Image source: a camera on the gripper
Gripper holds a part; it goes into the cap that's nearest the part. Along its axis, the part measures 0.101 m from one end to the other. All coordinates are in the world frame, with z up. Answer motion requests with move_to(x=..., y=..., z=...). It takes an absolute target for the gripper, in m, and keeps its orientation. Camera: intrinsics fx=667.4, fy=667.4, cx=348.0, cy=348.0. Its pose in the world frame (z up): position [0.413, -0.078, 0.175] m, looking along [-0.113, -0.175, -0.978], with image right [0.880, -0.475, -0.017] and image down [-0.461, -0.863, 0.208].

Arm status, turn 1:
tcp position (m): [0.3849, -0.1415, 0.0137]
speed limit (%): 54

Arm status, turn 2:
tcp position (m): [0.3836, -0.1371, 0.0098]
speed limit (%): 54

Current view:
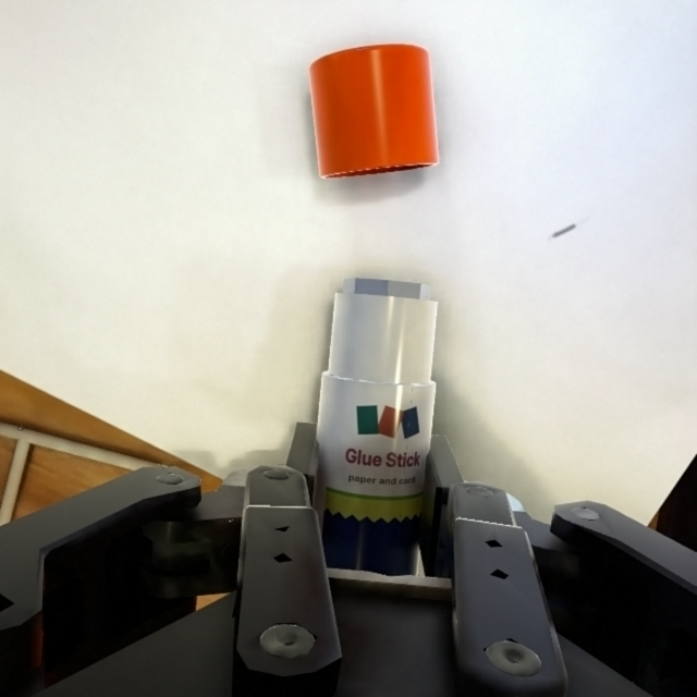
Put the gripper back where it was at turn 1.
move_to(x=0.3849, y=-0.1415, z=0.0137)
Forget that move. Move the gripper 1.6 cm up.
move_to(x=0.3836, y=-0.1371, z=0.0258)
